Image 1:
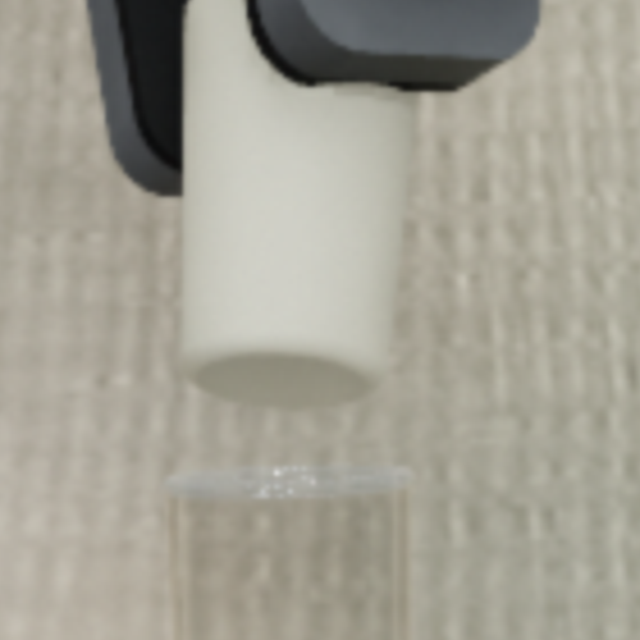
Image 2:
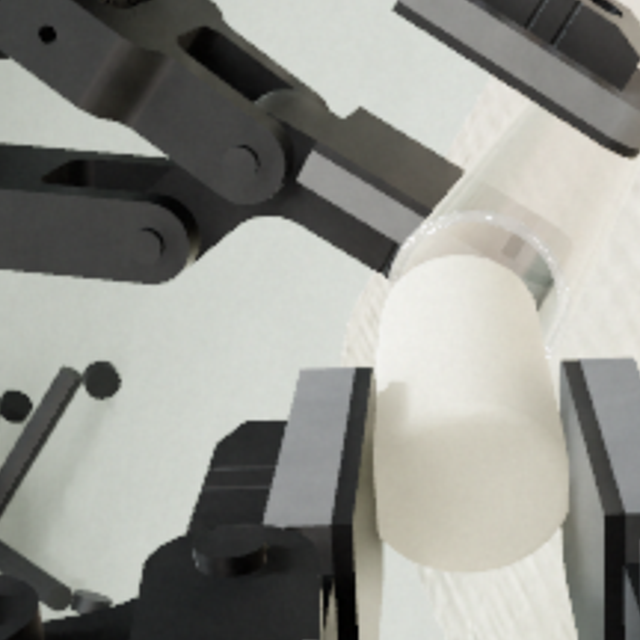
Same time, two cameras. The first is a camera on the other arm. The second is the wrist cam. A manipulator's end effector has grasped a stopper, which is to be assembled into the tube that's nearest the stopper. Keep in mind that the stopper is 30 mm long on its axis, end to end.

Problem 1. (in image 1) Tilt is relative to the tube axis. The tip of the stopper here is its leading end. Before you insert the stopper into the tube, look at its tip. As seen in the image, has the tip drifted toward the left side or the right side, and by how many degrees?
The left side, 5 degrees
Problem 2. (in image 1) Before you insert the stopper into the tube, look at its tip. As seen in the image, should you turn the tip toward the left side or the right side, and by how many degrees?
The right side, 5 degrees
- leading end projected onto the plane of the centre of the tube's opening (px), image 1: [284, 474]
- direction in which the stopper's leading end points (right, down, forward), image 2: [-0.04, -0.53, 0.84]
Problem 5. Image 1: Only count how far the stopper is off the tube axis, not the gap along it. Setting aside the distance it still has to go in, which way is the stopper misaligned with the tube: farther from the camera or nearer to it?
Nearer
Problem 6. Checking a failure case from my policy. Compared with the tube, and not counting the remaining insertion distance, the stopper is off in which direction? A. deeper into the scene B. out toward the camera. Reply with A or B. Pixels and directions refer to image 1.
B
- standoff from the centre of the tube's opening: 7.0 mm
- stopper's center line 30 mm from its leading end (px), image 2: [468, 497]
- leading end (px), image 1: [281, 383]
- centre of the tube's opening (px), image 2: [477, 302]
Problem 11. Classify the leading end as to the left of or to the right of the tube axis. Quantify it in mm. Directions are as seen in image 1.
left, 0.3 mm
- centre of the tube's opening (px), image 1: [287, 473]
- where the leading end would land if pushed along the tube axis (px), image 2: [473, 296]
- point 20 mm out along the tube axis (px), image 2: [436, 366]
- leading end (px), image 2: [459, 317]
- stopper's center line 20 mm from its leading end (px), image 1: [298, 134]
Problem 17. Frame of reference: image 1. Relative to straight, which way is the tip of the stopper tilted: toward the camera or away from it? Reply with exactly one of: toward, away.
toward
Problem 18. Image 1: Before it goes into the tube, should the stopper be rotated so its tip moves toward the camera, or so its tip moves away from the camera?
It should be rotated so its tip moves away from the camera.
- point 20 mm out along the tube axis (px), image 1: [281, 208]
